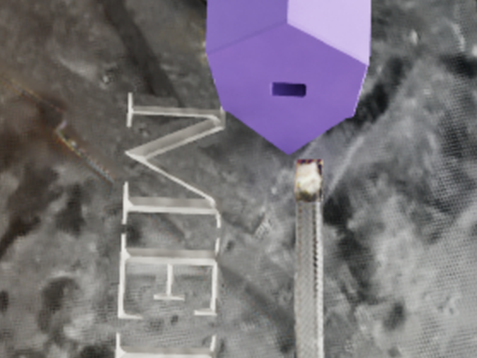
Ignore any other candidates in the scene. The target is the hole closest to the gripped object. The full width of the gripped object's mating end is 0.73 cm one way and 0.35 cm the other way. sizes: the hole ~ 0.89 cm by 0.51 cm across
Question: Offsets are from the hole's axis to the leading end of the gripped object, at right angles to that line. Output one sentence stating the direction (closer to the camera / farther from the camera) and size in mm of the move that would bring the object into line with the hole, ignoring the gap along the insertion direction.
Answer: Move it 2.8 mm closer to the camera.
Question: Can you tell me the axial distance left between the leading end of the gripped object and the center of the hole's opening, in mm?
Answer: 15.6 mm
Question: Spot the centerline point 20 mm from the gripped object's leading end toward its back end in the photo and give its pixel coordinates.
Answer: (309,238)
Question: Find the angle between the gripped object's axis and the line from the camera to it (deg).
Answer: 64°
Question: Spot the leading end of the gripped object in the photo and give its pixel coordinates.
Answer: (309,159)
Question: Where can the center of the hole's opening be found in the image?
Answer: (288,89)
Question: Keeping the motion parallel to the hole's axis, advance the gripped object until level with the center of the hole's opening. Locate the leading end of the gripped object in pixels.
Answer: (311,97)
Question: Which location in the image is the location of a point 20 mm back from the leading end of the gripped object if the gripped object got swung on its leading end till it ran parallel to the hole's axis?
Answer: (306,239)
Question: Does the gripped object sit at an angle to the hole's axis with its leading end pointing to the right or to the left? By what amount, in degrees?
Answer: Left, 2°
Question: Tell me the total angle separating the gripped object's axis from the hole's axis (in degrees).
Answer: 2°
